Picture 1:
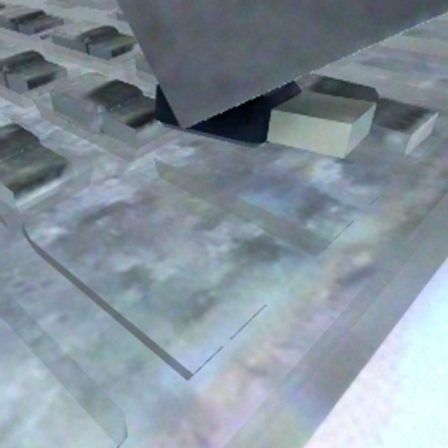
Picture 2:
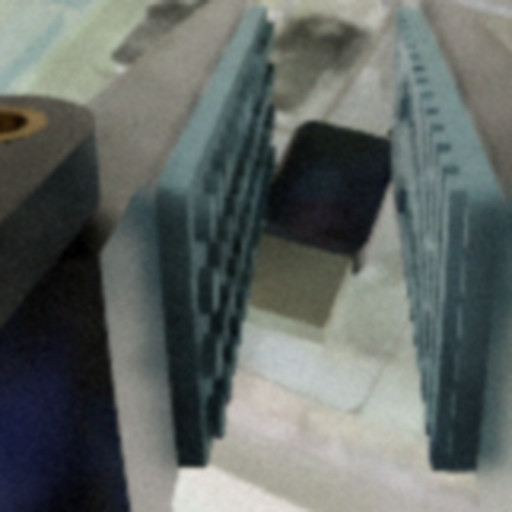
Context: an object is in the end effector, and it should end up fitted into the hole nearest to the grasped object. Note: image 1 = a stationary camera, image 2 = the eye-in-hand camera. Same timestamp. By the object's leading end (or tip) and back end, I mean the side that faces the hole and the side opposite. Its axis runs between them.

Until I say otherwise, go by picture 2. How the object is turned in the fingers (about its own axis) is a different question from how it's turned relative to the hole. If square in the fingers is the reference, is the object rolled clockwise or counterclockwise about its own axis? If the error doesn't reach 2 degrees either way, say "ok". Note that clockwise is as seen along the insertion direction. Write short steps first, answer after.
Across its leading end, its midline runs from (264, 227) to (371, 256)
Square in the fingers, that would run from (260, 241) to (373, 242)
So it's rolled about 18° clockwise
Answer: clockwise

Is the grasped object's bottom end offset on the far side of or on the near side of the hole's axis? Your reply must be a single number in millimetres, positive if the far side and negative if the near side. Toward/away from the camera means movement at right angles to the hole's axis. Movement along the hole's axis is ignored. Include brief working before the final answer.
Picture 2: leading end at (317, 241), hole at (348, 280)
Picture 1: leading end at (253, 132), hole at (261, 164)
Let g be the gap along the axis, d the offset away from picture 2's camera, and s the offset to the right in picture 2
s ≈ -2.2 mm
In picture 2 it looks 5.9 mm out along the axis: 0.55 g + 0.84 d + 0.01 s = 5.9
In picture 1 it looks 4.8 mm out along the axis: 0.85 g - 0.11 d + 0.52 s = 4.8
Solving: g = 7.3 mm, d = 2.3 mm
Answer: 2.3

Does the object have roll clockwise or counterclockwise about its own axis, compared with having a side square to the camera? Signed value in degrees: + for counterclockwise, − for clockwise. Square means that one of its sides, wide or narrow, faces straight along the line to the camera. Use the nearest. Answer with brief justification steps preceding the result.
Across its leading end, its midline runs from (264, 227) to (371, 256)
Square to the camera, that would run from (260, 243) to (373, 239)
So it's rolled about 21° clockwise
Answer: -21

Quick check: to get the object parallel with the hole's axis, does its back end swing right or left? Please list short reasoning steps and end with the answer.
Leading end at (317, 241)
10 mm back along its center line: (315, 195)
If it were straight, that would be at (301, 195)
The difference has a component of 13.3 px right
At about 8.43 px/mm, that's 13.3 / 8.43 = 1.6 mm
Its back end leans asin(1.6 / 10) = 9° that way, so its leading end points left
Answer: left

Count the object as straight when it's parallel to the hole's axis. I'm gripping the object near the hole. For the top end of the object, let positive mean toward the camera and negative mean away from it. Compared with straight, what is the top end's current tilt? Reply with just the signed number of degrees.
4

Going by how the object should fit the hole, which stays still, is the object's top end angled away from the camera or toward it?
The top end is angled 4 degrees toward the camera.

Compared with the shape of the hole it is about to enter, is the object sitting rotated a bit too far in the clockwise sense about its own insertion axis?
No

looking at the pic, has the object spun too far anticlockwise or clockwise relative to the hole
anticlockwise
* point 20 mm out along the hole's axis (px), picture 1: (276, 42)
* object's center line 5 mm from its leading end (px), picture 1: (257, 100)
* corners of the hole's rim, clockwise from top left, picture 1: (145, 153), (215, 114), (396, 178), (330, 241)
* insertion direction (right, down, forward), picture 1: [0.08, 0.79, 0.60]
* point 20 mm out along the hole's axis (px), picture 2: (319, 189)
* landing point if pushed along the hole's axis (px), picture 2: (327, 272)
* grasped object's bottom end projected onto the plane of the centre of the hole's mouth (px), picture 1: (249, 172)

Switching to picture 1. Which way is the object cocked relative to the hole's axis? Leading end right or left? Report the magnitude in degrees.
left, 2 degrees

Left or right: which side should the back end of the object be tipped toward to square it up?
Left
